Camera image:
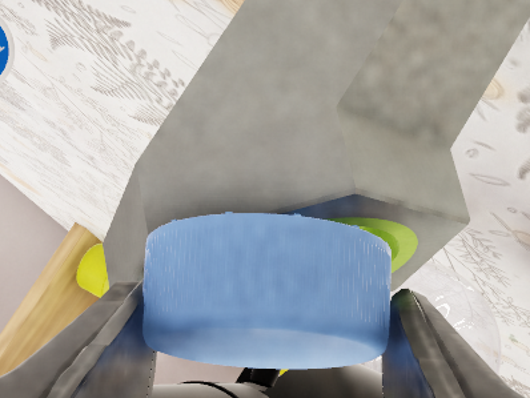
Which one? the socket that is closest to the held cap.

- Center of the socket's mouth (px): (289, 271)
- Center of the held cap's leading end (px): (269, 247)
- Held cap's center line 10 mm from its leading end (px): (265, 320)
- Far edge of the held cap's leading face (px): (278, 276)
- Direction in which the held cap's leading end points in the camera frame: [0.04, -0.96, 0.28]
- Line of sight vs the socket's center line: 71.5 deg
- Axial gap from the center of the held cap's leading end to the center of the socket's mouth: 4.2 mm
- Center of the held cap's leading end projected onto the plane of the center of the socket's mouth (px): (263, 219)
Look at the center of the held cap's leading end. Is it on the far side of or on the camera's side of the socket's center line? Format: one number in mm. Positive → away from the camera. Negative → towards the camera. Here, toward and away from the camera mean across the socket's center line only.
-24.4
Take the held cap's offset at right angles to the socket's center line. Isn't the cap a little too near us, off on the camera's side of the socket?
Yes
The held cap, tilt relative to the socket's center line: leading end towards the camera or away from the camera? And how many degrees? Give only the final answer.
Towards, 3.9 deg
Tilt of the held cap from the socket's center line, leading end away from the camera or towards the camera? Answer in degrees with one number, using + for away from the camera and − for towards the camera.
-3.9
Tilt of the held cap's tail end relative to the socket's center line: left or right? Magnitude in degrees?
Left, 14.3 deg
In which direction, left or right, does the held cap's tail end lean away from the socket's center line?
Left
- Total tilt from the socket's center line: 14.8 deg
